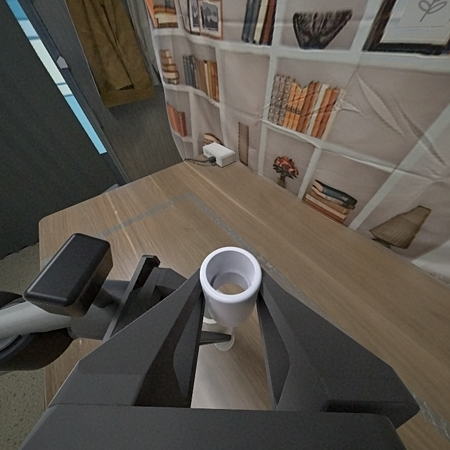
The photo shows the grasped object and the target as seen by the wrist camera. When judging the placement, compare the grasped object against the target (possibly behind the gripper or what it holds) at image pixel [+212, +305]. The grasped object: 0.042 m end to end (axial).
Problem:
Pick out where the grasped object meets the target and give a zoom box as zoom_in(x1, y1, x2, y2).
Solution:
zoom_in(170, 240, 300, 370)
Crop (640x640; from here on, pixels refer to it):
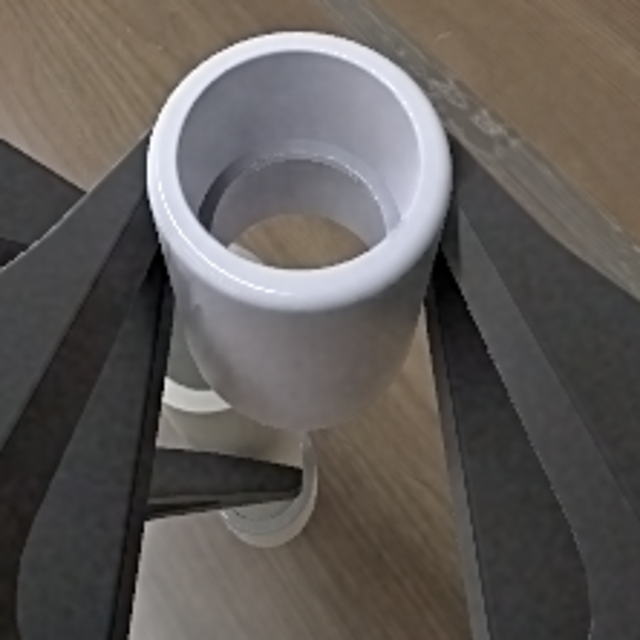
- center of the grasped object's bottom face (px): [298, 301]
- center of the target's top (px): [207, 321]
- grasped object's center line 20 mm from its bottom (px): [298, 239]
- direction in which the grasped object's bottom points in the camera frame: [0.03, 0.71, 0.71]
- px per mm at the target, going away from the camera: 6.5
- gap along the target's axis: 17 mm
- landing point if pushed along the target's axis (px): [301, 333]
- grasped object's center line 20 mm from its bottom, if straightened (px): [295, 252]
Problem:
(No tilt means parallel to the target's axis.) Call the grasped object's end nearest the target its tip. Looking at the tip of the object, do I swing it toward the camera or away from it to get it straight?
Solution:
Away
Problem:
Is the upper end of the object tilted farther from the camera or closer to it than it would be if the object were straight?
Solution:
farther
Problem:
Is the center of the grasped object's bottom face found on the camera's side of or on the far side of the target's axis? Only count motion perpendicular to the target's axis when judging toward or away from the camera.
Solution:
camera's side
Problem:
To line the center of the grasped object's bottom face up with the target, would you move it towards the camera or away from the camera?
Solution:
away
